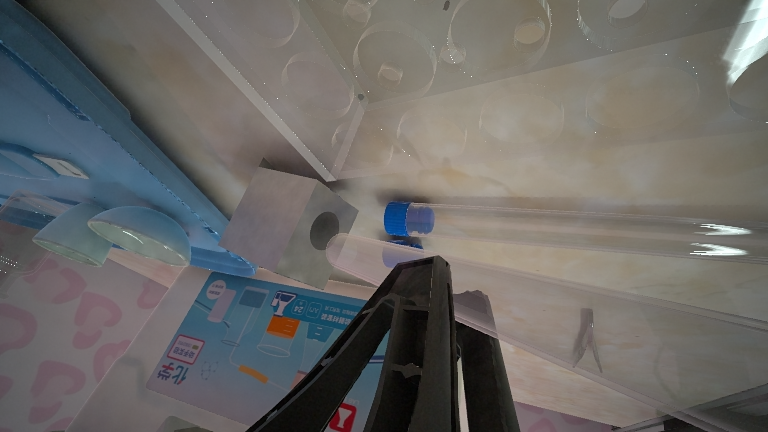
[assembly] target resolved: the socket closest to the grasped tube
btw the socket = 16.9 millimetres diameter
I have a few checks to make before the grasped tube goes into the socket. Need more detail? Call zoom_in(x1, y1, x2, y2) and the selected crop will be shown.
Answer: zoom_in(280, 110, 490, 320)
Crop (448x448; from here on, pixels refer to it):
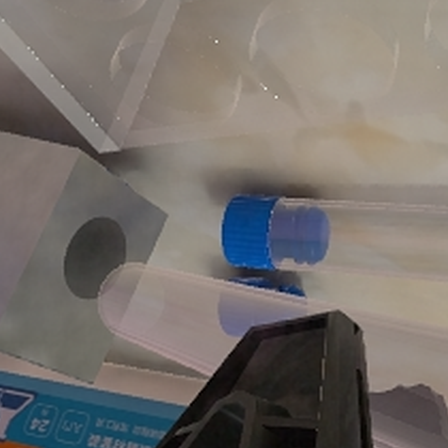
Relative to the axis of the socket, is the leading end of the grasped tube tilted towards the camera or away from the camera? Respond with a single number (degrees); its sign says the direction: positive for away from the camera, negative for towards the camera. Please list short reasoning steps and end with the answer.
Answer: If it were straight, the grasped tube would be seen about 50° from end-on
It's seen about 23° from end-on
Its back end leans 50 - 23 = 27° towards the camera, so its leading end points away from the camera
Final answer: 27
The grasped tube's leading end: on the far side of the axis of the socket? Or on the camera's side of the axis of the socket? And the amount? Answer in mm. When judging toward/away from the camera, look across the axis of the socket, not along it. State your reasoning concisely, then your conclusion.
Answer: Leading end at [133, 300], socket at [96, 258]
Gap along the axis ≈ 6.9 mm
Pushed straight in, it lands at [109, 291]
Its miss has a component of 24.0 px away from the camera
Scale that way ≈ 3.37 px/mm
Offset = 24.0 / 3.37 = 7.1 mm
Final answer: 7.1 mm to the far side
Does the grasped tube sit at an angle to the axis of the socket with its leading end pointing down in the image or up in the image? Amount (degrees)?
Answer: 2° down
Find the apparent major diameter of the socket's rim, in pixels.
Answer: 85
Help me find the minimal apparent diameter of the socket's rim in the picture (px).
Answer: 59
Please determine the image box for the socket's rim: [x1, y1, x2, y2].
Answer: [63, 216, 126, 299]
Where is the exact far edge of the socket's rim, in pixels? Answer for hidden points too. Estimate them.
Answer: [122, 268]
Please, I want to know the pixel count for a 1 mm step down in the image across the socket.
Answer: 5.1
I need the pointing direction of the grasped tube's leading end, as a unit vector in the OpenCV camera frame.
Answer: [-0.47, -0.03, 0.88]
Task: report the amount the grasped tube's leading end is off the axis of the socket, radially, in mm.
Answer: 8.9
